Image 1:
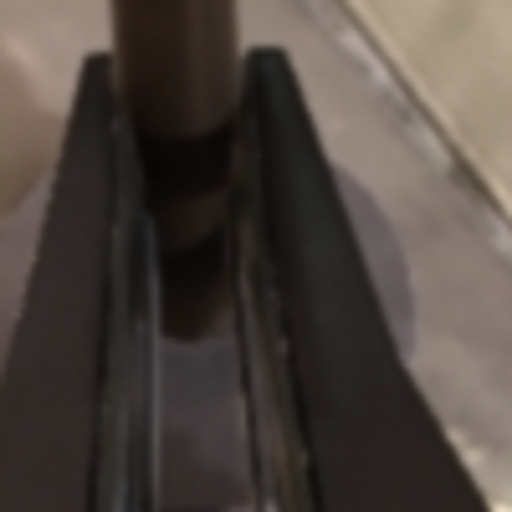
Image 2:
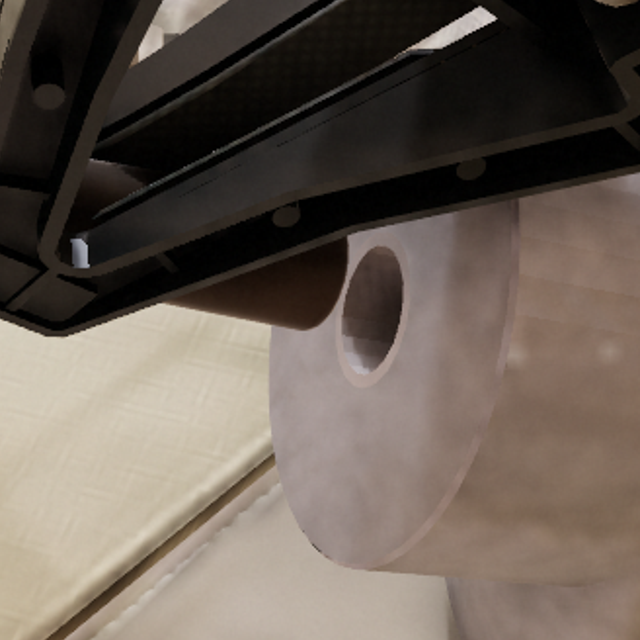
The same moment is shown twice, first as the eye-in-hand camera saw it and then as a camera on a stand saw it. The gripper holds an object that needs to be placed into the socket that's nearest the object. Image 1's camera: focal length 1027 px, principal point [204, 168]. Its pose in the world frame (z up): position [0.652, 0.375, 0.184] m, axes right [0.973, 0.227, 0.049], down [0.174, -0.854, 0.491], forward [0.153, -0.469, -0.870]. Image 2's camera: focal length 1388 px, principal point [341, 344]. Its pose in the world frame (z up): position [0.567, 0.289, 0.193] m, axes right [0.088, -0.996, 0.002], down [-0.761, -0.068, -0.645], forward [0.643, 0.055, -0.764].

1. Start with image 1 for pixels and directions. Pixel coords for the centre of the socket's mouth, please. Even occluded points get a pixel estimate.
[194, 291]

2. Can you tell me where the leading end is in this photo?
[189, 296]

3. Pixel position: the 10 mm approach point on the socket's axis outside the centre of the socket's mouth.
[192, 253]

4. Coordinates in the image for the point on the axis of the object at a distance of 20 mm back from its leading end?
[184, 210]

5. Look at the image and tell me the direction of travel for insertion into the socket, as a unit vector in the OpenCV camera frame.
[0.02, 0.58, 0.81]

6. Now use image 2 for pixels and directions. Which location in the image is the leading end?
[325, 270]

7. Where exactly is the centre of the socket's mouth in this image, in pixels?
[371, 309]

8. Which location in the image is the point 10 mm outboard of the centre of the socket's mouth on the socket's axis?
[294, 296]

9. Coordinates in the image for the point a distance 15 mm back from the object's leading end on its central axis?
[200, 245]

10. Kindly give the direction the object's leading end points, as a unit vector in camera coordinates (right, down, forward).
[0.89, 0.15, 0.43]

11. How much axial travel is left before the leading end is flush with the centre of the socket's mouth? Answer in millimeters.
9 mm

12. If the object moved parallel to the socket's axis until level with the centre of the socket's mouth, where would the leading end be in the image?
[392, 282]

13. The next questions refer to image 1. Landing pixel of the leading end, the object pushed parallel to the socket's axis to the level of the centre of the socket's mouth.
[192, 327]

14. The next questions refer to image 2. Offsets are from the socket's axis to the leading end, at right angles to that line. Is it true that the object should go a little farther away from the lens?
Yes

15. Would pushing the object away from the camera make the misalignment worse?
No

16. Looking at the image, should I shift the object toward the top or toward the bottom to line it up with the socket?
Shift it toward the bottom of the image.

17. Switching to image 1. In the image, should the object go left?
No

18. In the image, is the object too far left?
Yes
